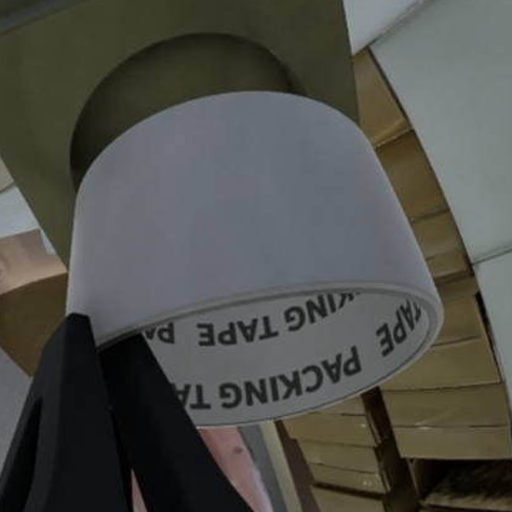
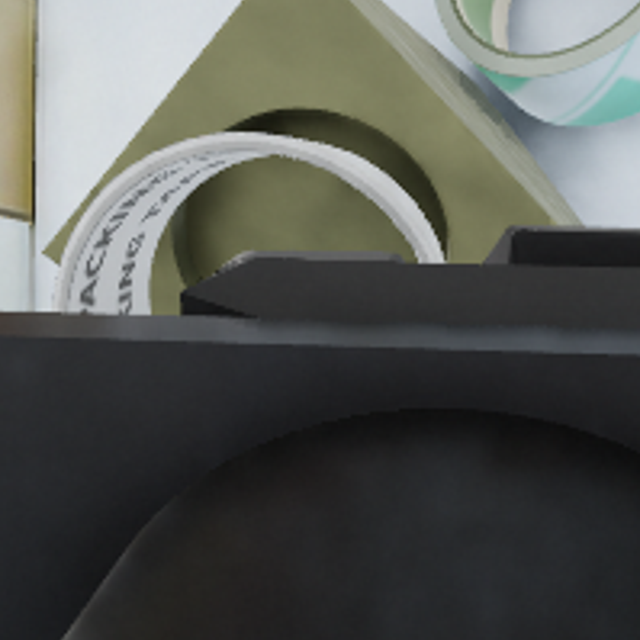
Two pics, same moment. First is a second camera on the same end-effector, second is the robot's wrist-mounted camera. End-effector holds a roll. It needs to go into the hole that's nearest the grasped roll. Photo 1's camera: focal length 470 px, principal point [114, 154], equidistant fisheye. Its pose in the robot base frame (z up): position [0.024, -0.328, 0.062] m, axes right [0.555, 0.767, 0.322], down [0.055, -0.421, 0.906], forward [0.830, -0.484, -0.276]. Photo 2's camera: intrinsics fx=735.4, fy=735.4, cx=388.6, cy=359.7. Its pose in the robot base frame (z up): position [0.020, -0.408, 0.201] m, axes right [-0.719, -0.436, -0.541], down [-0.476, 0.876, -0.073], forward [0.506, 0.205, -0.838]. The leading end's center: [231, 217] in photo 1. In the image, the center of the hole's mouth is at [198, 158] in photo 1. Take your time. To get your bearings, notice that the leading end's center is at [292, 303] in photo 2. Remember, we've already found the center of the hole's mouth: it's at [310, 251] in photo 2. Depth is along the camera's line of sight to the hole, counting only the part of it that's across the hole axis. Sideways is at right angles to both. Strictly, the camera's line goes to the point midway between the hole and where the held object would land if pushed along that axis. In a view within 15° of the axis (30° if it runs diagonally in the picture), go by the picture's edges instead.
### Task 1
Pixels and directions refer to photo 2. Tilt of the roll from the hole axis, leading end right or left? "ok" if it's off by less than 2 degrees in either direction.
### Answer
right
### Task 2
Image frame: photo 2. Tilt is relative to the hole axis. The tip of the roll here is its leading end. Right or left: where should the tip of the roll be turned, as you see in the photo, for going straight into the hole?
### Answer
left
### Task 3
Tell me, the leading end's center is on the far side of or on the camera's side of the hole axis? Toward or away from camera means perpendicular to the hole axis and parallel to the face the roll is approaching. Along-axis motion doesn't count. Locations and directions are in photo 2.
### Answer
far side
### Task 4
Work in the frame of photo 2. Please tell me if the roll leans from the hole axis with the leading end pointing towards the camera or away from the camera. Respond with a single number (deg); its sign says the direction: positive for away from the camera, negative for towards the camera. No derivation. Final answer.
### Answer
15
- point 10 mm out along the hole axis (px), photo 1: [206, 174]
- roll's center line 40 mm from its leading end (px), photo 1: [254, 356]
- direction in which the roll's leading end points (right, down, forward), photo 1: [0.02, -0.69, 0.73]
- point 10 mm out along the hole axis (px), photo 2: [305, 265]
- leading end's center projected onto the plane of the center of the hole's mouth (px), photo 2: [310, 254]
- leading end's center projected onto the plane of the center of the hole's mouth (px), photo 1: [200, 156]
